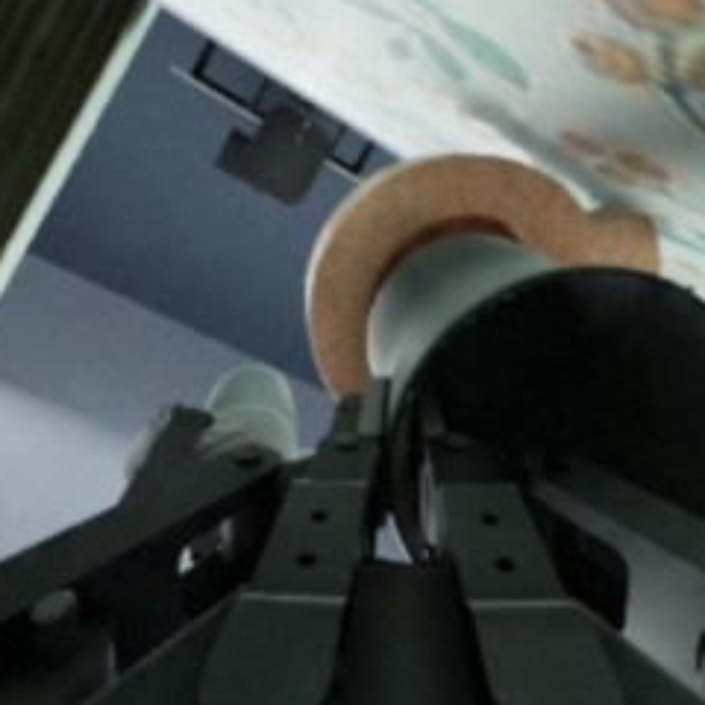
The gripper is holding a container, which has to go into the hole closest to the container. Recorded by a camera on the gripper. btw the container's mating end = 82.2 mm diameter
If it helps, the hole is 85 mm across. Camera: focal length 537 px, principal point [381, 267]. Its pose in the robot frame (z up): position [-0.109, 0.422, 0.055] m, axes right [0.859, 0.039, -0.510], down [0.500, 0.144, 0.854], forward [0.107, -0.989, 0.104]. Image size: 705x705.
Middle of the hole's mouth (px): [466, 314]
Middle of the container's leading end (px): [468, 335]
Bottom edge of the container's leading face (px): [466, 429]
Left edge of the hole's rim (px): [368, 319]
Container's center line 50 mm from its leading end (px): [511, 383]
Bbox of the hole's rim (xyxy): [368, 215, 559, 405]
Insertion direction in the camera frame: [-0.17, -0.22, 0.96]

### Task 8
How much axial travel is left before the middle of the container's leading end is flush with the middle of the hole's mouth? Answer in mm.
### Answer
Can't tell exactly at this size: about 5 to 29 mm. A closer look would help.
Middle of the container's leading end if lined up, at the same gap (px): [478, 325]
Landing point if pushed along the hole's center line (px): [457, 323]
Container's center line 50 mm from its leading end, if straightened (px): [520, 389]

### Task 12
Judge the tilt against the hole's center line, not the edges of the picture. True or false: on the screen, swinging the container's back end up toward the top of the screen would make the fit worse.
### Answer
True

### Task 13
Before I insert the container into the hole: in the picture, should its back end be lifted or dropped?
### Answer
Dropped

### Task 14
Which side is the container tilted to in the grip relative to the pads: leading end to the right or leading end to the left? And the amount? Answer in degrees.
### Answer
Left, 8°

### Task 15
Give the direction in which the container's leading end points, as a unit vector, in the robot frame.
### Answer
[-0.08, -1.00, 0.01]

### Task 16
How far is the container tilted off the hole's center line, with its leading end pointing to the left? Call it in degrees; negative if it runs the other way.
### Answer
-3

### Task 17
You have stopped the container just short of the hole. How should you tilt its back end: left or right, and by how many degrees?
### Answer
Right, 3°

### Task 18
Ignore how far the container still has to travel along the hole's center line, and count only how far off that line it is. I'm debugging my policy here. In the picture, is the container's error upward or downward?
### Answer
Downward

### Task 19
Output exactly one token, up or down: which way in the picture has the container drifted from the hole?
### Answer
down

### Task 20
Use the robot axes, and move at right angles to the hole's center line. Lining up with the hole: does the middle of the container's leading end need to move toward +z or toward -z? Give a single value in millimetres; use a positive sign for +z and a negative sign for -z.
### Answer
-5.3
